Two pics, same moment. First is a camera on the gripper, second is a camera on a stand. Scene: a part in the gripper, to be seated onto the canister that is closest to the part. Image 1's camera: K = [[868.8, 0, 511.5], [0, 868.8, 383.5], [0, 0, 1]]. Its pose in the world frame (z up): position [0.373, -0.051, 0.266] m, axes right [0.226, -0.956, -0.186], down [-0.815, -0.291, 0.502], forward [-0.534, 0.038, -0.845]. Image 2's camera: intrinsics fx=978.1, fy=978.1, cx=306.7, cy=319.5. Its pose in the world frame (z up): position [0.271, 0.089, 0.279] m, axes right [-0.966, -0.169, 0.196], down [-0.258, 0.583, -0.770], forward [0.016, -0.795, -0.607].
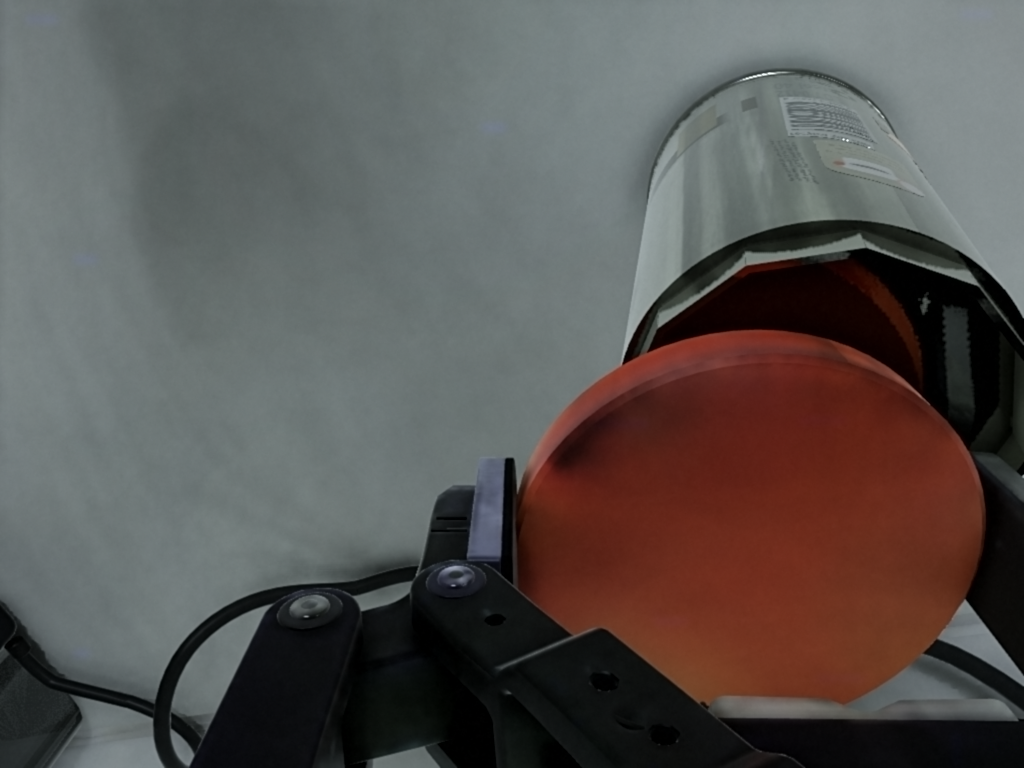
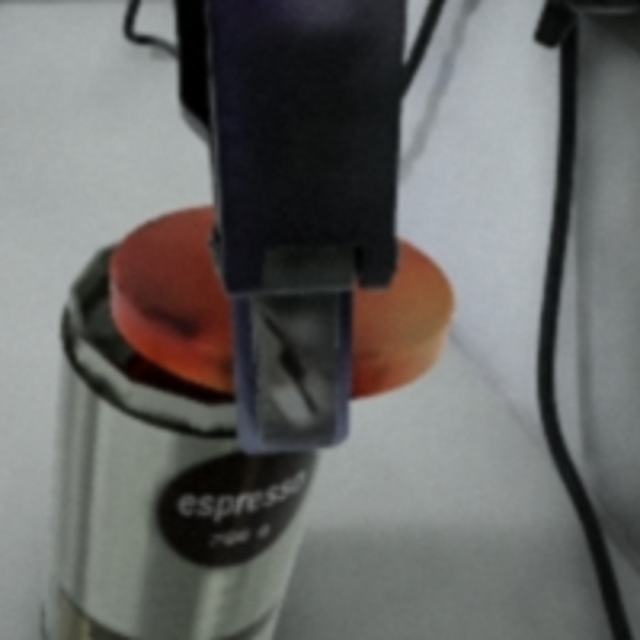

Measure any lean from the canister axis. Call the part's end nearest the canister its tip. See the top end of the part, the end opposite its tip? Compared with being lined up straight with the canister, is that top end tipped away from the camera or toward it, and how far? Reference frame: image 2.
Away from the camera, 9 degrees.

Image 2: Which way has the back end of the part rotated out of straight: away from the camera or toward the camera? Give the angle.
Away from the camera, 9°

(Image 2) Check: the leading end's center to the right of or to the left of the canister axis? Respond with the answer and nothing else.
right

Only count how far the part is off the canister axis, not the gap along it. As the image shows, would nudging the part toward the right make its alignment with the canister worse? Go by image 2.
Yes

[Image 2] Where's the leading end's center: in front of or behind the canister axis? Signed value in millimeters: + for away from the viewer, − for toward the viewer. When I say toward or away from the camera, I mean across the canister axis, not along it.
-12.1

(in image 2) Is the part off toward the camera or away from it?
toward

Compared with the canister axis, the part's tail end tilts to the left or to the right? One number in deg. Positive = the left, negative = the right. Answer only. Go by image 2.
5

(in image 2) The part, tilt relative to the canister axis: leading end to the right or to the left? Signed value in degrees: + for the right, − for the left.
5

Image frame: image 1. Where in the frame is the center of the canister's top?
[821, 435]

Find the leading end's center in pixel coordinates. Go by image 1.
[731, 529]

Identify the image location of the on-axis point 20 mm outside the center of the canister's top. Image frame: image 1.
[836, 506]

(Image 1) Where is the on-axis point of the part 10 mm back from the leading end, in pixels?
[744, 566]

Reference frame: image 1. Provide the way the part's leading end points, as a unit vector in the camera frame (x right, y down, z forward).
[0.01, -0.46, 0.89]

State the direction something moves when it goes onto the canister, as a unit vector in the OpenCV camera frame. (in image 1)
[0.19, -0.50, 0.84]

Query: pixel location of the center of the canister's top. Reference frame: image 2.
[215, 306]

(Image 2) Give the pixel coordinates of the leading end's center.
[280, 309]

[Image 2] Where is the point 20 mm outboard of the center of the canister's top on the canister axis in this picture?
[227, 239]

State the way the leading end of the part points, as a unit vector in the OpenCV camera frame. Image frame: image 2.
[-0.12, 0.87, 0.47]

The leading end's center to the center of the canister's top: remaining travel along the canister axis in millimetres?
12.2 mm

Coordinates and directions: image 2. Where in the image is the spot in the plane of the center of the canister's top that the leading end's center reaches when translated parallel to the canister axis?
[271, 350]

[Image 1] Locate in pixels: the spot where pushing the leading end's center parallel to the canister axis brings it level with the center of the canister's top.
[729, 487]
